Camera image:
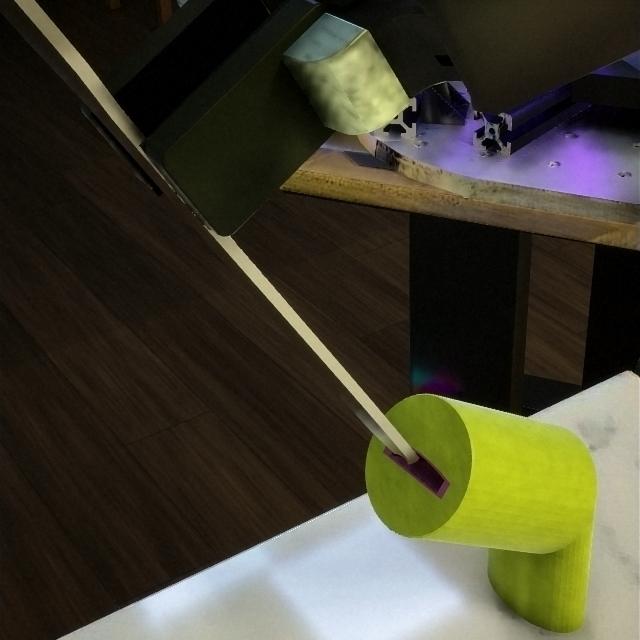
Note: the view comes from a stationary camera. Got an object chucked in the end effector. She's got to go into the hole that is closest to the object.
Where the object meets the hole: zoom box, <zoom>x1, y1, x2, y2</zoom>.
<zoom>150, 250, 490, 590</zoom>
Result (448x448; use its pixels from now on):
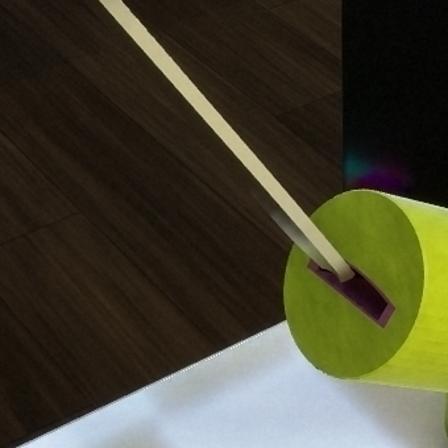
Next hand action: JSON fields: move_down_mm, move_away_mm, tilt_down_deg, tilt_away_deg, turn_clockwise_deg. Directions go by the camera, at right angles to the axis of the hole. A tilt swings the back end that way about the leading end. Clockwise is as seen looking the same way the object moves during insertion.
{"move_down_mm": 1.6, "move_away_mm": 0.5, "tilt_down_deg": 23, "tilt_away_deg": 11, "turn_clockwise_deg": 0}
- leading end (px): (338, 271)
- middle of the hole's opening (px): (351, 282)
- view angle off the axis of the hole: 42°
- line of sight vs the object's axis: 39°
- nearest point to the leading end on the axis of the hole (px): (334, 279)
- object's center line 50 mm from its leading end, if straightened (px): (122, 230)
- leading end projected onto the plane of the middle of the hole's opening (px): (354, 274)
